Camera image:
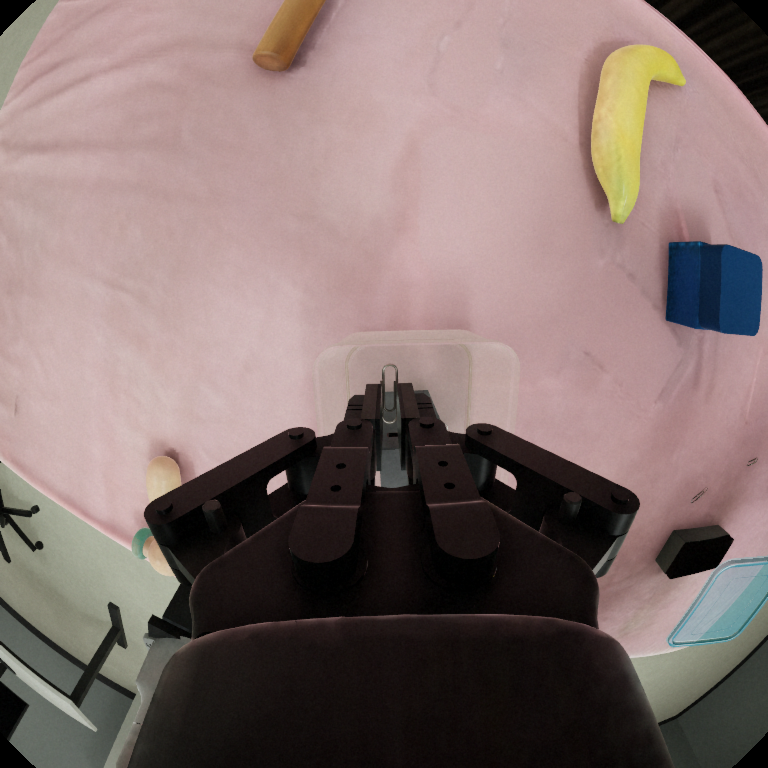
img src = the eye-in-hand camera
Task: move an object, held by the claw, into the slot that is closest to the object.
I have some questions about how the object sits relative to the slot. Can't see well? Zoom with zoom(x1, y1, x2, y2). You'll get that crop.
zoom(340, 340, 470, 470)
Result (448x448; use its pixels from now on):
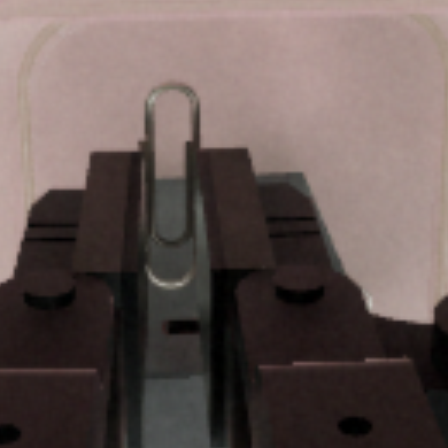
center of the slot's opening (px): (205,325)
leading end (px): (172,288)
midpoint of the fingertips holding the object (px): (171,242)
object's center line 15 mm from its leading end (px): (170,182)
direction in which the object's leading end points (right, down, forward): [0.02, 0.95, 0.32]
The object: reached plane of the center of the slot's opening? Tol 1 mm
no
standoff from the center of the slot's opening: 9.2 mm
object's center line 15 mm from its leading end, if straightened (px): (168,181)
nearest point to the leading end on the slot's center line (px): (203,265)
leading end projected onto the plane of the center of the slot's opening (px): (174,350)
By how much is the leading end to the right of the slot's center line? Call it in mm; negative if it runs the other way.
-4.4
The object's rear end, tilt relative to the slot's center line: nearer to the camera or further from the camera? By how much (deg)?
nearer, 1.7°
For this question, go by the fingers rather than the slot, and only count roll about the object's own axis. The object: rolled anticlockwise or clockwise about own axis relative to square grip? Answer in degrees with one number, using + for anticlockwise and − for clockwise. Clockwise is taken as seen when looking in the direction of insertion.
3.3
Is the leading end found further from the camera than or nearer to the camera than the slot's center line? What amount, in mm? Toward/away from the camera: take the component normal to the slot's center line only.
nearer, 7.6 mm
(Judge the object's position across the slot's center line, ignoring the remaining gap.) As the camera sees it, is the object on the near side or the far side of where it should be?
the near side
